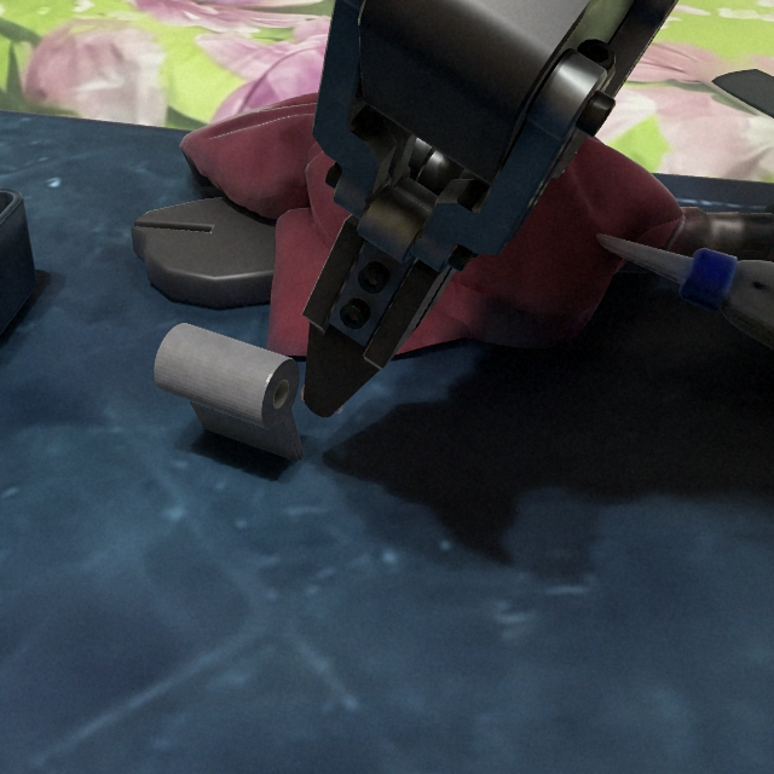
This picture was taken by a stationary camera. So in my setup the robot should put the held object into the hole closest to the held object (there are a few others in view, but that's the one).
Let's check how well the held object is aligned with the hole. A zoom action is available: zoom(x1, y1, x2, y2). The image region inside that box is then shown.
zoom(240, 330, 370, 460)
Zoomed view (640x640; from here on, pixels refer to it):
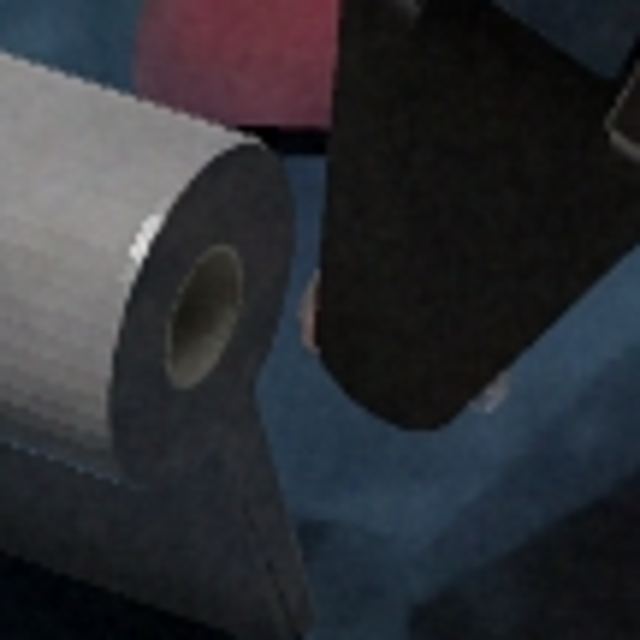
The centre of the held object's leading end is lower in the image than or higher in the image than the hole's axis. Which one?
higher
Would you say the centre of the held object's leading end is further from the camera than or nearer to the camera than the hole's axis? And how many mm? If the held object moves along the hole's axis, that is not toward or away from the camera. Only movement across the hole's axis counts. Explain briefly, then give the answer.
Leading end at [314, 280], hole at [204, 316]
Gap along the axis ≈ 3.0 mm
Pushed straight in, it lands at [261, 261]
Its miss has a component of 35.7 px further from the camera
Scale that way ≈ 8.65 px/mm
Offset = 35.7 / 8.65 = 4.1 mm
Final answer: 4.1 mm further
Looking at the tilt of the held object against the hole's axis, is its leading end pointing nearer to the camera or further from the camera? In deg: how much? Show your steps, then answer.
If it were straight, the held object would be seen about 66° from end-on
It's seen about 74° from end-on
Its back end leans 74 - 66 = 8° further from the camera, so its leading end points nearer to the camera
Final answer: 8° nearer
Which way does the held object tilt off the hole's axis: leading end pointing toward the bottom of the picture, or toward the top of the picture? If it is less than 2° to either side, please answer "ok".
up
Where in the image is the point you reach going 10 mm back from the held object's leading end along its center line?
[487, 384]
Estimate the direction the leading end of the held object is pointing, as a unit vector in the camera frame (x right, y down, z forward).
[-0.84, -0.50, 0.20]
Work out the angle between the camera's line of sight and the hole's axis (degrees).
65
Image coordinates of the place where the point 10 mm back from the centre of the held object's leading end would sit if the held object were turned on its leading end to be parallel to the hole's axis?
[497, 343]
